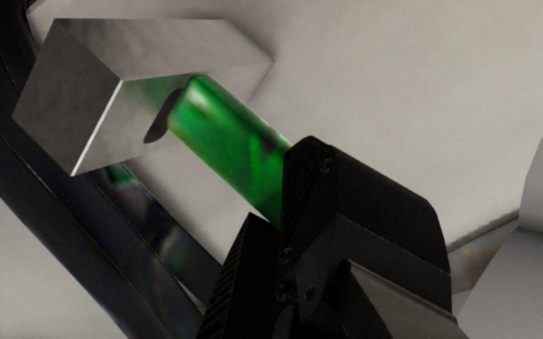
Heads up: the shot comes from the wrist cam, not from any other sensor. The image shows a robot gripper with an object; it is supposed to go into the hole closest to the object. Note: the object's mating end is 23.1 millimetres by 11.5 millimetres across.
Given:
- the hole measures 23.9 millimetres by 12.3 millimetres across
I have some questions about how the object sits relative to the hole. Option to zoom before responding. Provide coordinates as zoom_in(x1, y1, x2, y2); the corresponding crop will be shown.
zoom_in(120, 0, 320, 200)
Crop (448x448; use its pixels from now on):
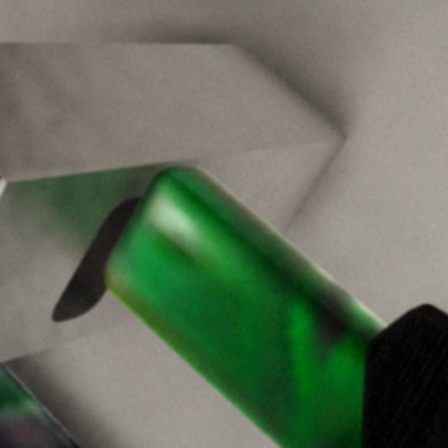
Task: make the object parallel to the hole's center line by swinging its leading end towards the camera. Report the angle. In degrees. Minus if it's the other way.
+2
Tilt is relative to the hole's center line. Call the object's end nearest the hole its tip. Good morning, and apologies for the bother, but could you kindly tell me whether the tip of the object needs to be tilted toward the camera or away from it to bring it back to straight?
Toward
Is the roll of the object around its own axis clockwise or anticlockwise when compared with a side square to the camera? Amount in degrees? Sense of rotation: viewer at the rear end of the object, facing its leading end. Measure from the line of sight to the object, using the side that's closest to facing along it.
29° anticlockwise
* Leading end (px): (141, 217)
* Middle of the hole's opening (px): (103, 259)
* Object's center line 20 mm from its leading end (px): (235, 303)
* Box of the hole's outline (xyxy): [52, 195, 155, 321]
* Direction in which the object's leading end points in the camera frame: [-0.72, -0.65, 0.25]
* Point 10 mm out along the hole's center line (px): (150, 302)
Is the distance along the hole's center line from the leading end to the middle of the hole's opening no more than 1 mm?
Yes
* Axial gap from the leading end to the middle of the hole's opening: 0.000 m
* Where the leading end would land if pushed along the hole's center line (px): (139, 215)
